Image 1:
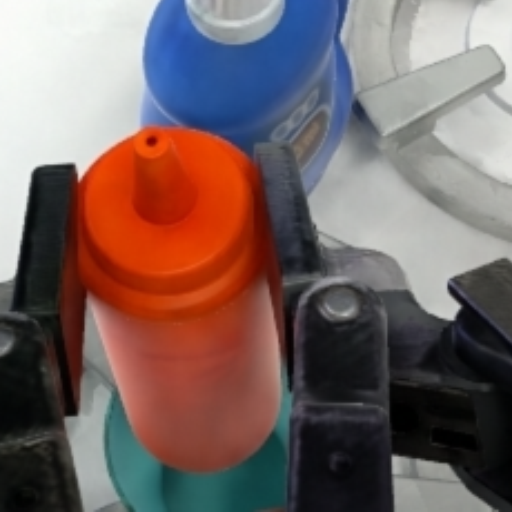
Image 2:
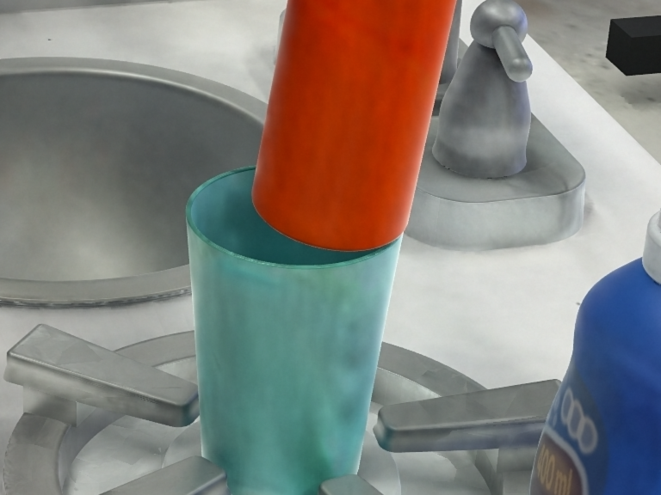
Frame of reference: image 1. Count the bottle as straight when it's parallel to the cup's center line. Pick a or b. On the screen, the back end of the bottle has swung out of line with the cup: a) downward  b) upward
b
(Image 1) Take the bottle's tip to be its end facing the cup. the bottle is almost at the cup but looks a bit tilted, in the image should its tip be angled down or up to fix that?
its tip should be angled up.
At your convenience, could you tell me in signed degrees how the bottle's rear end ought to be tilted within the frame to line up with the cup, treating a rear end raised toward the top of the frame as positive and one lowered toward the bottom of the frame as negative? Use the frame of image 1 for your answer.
-7.3°
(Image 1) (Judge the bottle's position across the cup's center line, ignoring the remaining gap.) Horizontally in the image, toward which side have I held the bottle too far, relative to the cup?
The left.
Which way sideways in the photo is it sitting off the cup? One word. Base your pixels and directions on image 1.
left
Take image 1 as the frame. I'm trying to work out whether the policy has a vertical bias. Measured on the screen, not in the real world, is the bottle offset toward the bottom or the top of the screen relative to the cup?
Top
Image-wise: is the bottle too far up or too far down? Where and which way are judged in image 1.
Too far up
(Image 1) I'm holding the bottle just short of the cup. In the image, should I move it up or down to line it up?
down
